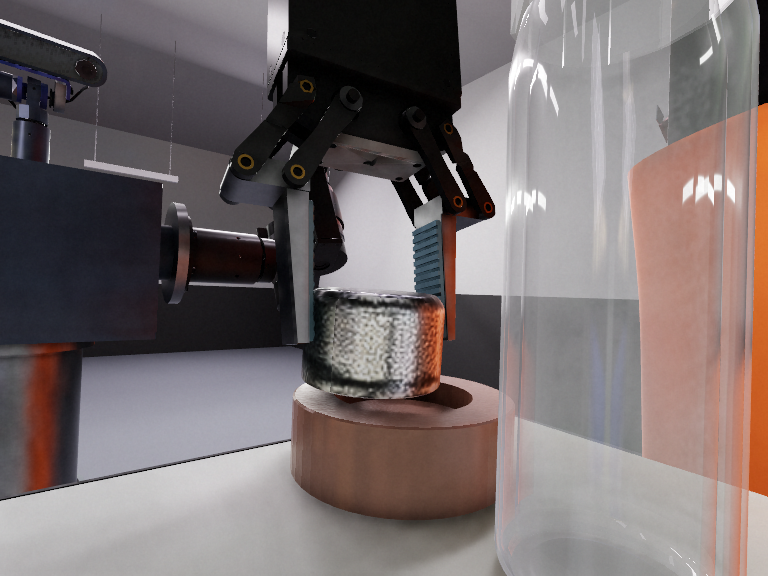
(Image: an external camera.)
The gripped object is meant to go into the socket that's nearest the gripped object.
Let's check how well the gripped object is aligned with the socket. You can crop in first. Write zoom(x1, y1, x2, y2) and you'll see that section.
zoom(200, 160, 570, 530)
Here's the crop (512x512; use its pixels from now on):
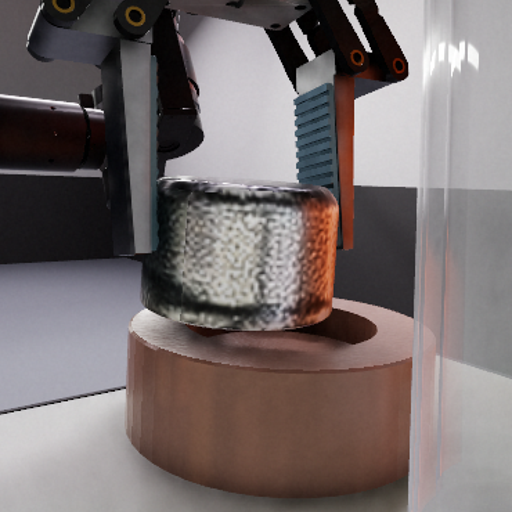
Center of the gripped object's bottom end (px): (236, 302)
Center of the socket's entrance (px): (280, 321)
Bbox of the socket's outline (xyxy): [184, 301, 377, 349]
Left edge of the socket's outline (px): (185, 317)
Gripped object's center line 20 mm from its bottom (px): (240, 243)
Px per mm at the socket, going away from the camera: 0.7
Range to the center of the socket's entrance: 19.5 cm
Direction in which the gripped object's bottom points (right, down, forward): [-0.07, 1.00, 0.03]
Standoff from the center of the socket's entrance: 6.2 mm
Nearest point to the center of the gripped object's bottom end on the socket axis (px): (280, 302)
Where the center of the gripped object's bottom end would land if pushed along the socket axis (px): (235, 320)
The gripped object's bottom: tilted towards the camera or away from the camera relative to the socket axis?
Away
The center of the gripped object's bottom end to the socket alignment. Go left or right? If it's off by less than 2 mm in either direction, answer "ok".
Right
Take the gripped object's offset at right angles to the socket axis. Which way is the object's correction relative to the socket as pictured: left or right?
Right
